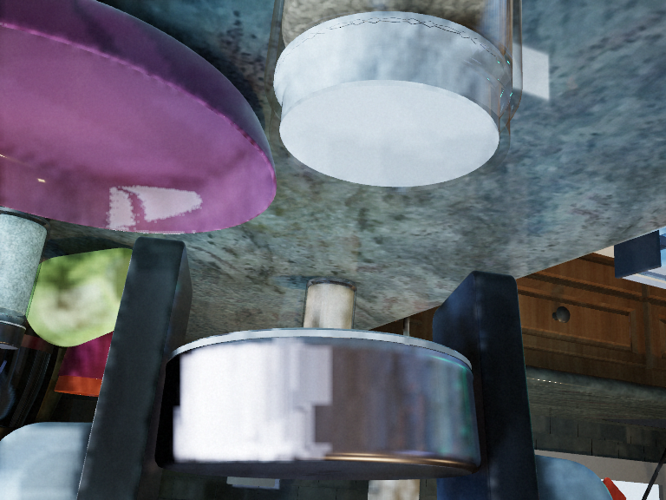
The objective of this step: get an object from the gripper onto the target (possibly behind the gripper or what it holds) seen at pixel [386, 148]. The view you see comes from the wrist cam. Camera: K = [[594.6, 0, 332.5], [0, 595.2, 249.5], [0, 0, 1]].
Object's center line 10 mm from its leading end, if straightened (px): (312, 438)
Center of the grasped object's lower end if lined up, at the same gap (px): (369, 374)
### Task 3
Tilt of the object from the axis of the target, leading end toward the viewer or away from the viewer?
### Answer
Away
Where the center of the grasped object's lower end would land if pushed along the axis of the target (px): (342, 143)
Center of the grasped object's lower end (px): (319, 368)
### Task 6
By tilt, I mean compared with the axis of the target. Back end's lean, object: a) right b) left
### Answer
a
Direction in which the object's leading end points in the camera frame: [0.01, -0.92, 0.40]
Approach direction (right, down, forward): [0.10, -0.95, 0.30]
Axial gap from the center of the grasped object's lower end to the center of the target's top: 38 mm
